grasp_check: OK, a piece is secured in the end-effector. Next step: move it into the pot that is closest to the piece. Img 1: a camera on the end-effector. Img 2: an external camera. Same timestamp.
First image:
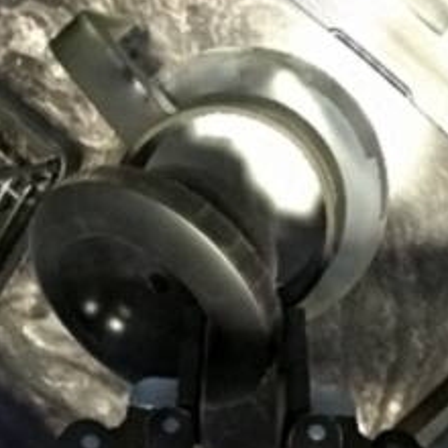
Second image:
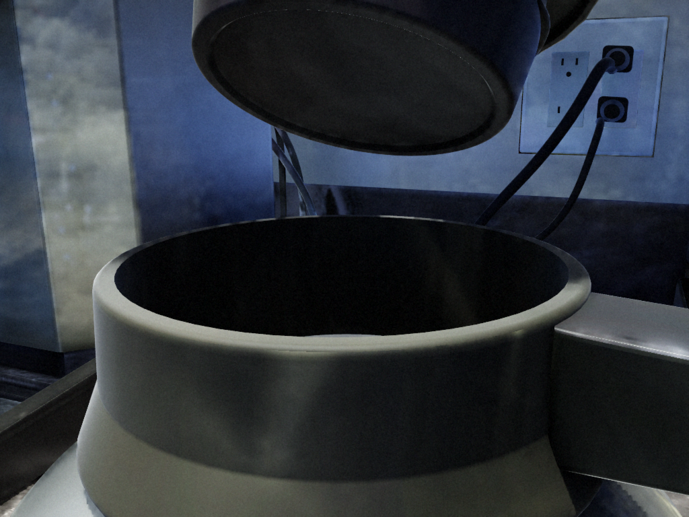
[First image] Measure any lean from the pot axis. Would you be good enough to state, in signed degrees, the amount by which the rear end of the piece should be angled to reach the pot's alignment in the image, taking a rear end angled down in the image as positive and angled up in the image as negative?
-21°

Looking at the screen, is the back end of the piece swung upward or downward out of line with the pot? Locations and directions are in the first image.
downward
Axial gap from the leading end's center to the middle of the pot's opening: 33.7 mm
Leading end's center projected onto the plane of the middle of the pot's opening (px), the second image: [351, 257]

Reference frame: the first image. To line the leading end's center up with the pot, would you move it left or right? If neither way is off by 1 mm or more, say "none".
Right
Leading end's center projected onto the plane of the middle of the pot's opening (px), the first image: [212, 222]
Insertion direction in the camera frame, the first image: [0.16, -0.25, 0.96]
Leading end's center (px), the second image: [350, 94]
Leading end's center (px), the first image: [196, 241]
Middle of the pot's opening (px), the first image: [217, 223]
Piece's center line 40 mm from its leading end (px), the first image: [135, 310]

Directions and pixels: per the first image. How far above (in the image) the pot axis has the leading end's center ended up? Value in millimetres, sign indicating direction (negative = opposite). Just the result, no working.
0.4

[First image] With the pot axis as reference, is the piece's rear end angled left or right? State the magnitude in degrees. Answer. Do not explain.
Left, 18°

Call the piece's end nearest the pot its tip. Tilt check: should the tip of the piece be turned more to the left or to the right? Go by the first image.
left
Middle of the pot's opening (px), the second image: [341, 258]
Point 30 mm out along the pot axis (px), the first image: [203, 240]
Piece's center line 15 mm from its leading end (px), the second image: [364, 27]
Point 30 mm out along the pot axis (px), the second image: [340, 113]
